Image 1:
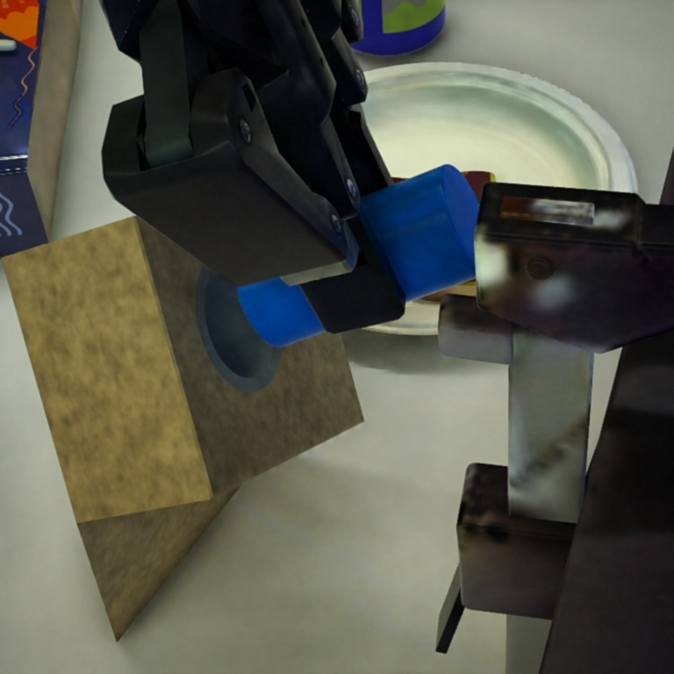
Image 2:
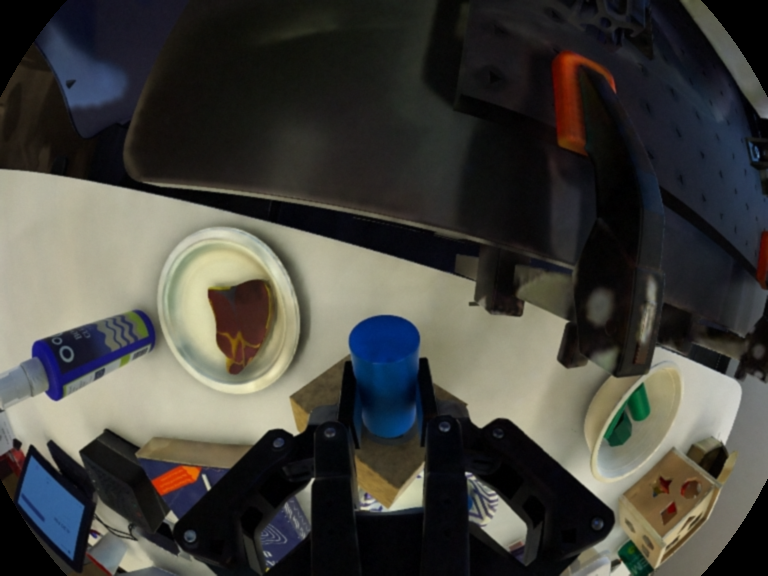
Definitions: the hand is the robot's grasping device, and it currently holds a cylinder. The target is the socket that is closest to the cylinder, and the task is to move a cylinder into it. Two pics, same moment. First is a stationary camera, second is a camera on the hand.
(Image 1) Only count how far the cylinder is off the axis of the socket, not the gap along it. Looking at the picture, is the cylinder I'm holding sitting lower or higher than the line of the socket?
higher
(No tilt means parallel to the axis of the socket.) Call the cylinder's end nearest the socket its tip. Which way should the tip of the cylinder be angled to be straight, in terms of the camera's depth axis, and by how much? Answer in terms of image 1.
Away from the camera, 7°
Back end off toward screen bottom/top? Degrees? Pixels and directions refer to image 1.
Toward screen top, 5°
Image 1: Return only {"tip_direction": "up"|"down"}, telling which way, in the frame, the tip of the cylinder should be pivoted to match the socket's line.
{"tip_direction": "up"}
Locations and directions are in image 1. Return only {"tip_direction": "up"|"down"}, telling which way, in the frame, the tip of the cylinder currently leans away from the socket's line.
{"tip_direction": "down"}
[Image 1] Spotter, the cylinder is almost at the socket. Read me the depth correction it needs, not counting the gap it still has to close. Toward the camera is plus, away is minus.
-2.7 mm
